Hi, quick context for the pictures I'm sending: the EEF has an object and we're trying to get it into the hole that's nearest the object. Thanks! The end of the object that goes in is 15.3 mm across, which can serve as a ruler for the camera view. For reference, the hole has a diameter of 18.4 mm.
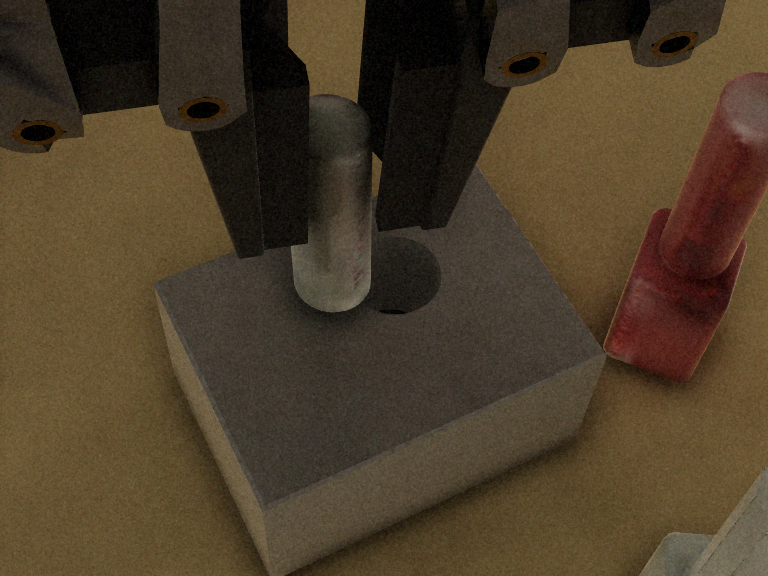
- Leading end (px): [332, 284]
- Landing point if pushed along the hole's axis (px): [332, 292]
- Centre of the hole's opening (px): [395, 274]
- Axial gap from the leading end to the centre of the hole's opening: 3.0 mm

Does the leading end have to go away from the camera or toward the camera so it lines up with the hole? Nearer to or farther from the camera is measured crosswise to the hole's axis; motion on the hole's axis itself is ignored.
Away

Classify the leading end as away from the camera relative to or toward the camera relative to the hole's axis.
Toward

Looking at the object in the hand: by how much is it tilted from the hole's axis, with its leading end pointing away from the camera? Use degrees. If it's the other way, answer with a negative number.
-2

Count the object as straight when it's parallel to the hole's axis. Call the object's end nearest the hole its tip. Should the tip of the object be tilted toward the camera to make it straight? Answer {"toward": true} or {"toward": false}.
{"toward": false}
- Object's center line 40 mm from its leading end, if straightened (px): [331, 156]
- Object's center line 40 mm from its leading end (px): [332, 151]
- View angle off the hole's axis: 33°
